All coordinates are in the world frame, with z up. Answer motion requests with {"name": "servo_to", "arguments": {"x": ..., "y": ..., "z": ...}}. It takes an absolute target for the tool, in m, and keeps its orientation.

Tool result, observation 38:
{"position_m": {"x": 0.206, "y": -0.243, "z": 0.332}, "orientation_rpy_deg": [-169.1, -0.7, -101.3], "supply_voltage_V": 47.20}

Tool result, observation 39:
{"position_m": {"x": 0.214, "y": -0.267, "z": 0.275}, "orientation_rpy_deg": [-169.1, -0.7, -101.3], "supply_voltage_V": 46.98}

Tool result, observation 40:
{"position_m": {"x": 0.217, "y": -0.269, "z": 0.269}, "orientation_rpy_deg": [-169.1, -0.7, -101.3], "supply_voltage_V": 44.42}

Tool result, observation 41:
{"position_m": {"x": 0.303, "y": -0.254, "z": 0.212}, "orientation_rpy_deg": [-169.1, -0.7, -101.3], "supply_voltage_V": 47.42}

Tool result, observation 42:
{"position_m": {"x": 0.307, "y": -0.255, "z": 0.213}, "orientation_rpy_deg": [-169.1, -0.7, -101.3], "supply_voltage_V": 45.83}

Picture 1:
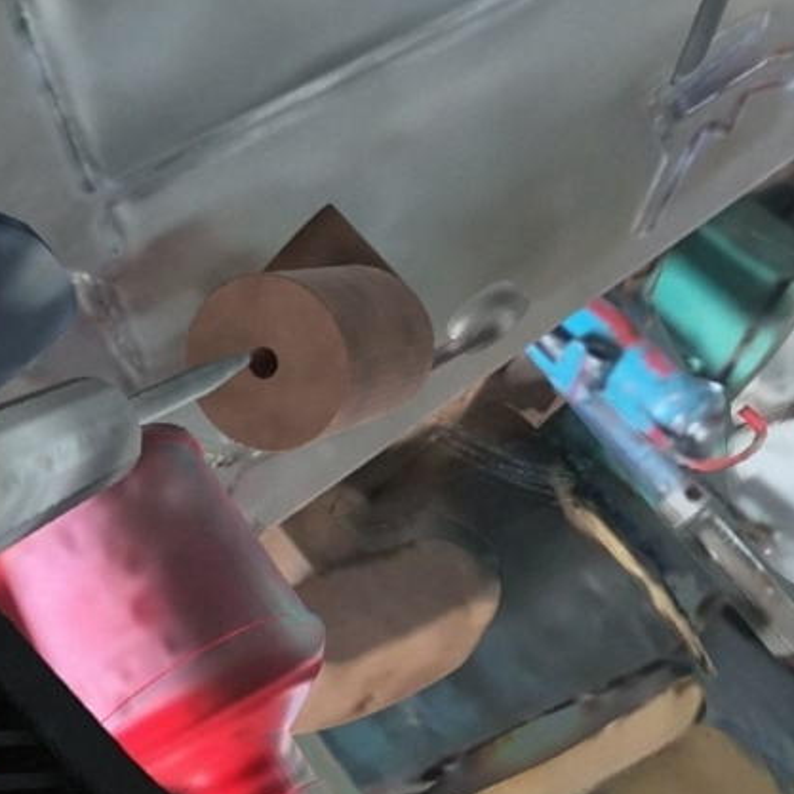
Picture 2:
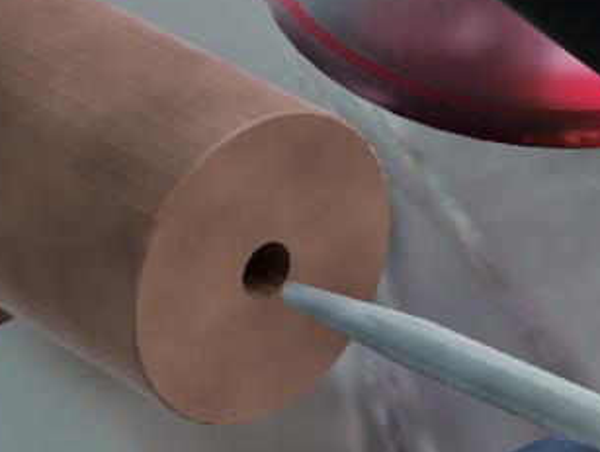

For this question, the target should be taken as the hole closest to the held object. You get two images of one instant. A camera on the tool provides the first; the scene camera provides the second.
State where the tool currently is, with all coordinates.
{"x": 0.307, "y": -0.255, "z": 0.213}

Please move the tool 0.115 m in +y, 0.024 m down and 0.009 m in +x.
{"name": "servo_to", "arguments": {"x": 0.316, "y": -0.140, "z": 0.189}}

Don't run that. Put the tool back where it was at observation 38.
{"name": "servo_to", "arguments": {"x": 0.206, "y": -0.243, "z": 0.332}}
